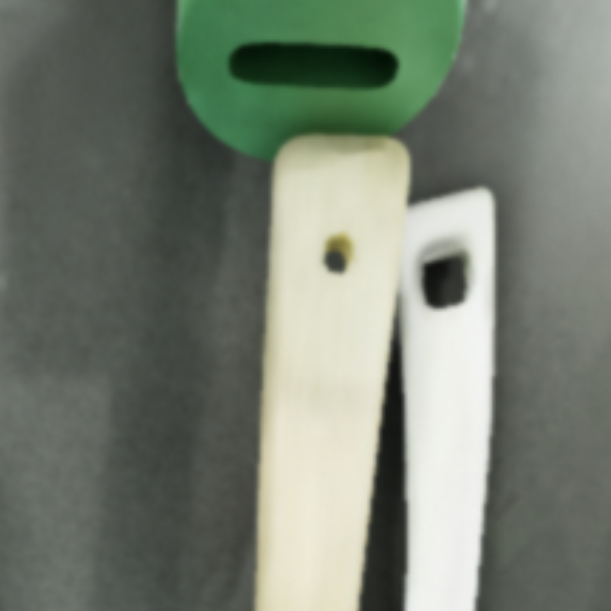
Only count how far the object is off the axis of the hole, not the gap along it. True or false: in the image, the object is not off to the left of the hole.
True
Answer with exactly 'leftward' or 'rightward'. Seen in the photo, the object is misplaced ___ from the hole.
rightward
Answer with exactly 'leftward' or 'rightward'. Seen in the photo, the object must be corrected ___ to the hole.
leftward
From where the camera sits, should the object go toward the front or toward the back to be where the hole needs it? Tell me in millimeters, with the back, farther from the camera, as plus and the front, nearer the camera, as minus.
-15 mm
